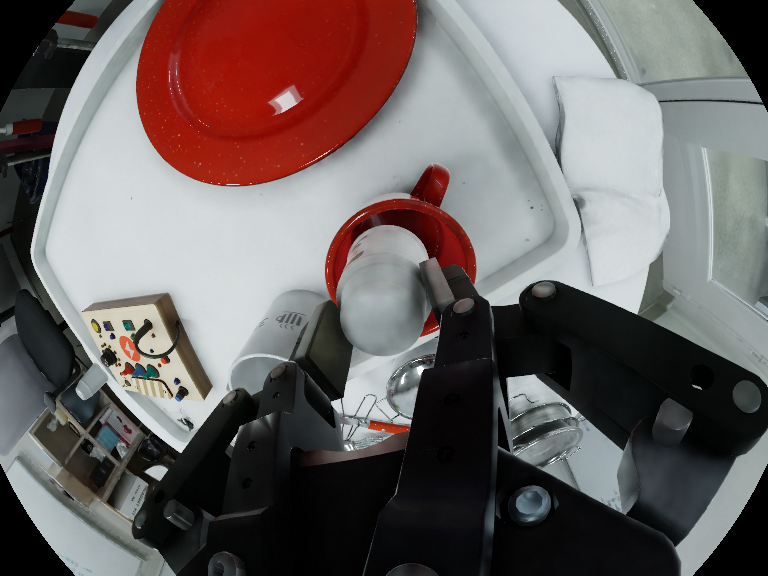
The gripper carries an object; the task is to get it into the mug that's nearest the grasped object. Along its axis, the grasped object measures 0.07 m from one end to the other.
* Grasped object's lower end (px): (388, 264)
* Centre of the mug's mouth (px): (401, 277)
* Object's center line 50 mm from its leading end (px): (384, 301)
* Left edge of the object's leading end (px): (347, 266)
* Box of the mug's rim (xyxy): [332, 208, 469, 335]
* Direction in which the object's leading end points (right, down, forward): [0.04, -0.37, 0.93]
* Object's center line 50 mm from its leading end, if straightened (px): (387, 308)
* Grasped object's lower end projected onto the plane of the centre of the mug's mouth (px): (388, 261)

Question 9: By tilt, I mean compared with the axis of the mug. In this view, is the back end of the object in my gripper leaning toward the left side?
Yes

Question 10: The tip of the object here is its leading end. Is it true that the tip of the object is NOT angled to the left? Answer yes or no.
yes

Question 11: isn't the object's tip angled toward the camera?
no

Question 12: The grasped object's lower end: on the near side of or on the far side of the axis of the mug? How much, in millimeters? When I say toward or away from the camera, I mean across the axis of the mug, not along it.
Near side, 10.7 mm
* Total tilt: 4°
